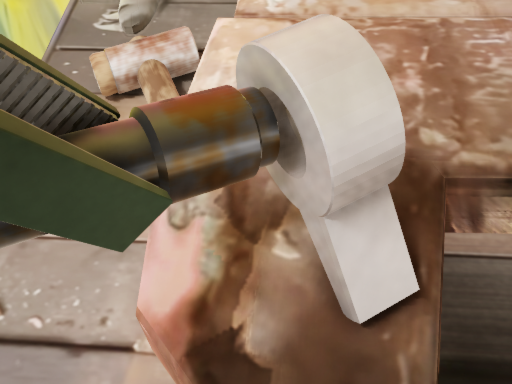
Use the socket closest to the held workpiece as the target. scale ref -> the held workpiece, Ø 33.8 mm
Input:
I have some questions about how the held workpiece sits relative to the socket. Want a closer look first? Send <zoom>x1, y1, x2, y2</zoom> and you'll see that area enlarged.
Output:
<zoom>90, 0, 350, 260</zoom>
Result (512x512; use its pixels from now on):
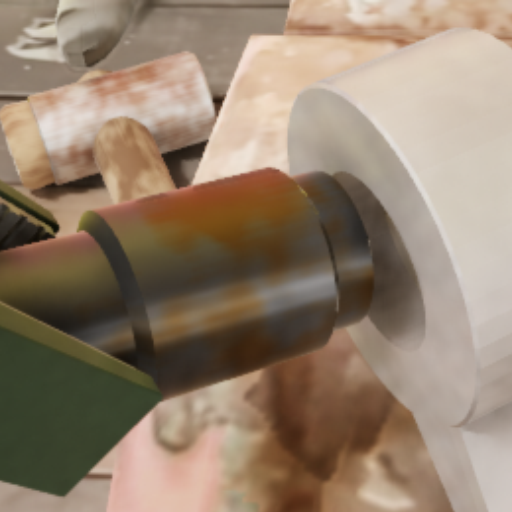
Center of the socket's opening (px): (373, 263)
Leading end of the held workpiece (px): (340, 246)
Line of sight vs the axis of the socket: 69.9 degrees
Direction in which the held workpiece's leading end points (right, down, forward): [0.86, -0.29, 0.41]
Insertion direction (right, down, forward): [0.87, -0.41, 0.27]
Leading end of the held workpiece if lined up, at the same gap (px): (362, 268)
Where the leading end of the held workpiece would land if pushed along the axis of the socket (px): (351, 241)
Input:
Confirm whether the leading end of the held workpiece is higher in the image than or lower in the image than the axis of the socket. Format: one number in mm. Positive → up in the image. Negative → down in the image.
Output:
5.2
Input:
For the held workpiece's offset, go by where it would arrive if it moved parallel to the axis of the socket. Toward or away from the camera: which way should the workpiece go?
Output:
Toward the camera
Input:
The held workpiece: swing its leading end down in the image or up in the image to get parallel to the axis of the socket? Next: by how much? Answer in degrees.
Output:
7.0 degrees up
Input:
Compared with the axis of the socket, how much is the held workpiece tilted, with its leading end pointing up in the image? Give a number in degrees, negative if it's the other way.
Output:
-7.0
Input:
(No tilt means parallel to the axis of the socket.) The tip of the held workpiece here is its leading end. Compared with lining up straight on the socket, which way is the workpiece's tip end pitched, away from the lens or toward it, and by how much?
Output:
Away from the lens, 8.5°
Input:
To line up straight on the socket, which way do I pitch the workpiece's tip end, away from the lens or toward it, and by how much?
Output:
Toward the lens, 8.5°
